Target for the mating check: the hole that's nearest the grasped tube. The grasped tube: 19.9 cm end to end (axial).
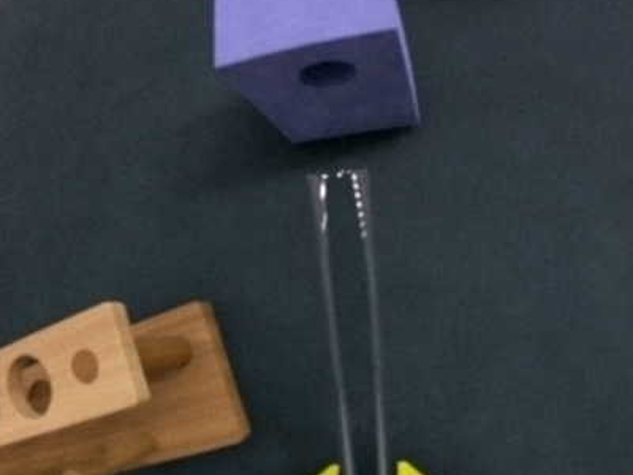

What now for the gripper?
Tilt the grasped tube's back end 13.4 degrees nearer to the camera, pivoting on its leading end. Move the grasped tube 2.6 mm nearer to the camera. Then guide it straight in.
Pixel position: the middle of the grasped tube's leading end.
(338, 171)
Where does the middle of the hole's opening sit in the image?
(327, 74)
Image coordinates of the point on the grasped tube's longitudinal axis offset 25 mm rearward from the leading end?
(345, 245)
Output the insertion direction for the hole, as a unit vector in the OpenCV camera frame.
[-0.08, -1.00, -0.01]
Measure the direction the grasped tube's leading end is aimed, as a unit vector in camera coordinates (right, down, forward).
[-0.11, -0.96, -0.24]
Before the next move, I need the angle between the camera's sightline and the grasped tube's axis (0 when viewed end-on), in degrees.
85.5
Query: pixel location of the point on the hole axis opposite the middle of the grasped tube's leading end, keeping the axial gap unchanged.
(336, 169)
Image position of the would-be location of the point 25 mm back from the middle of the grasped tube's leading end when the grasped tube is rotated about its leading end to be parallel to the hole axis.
(344, 244)
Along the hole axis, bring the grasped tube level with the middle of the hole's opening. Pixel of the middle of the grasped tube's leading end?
(328, 77)
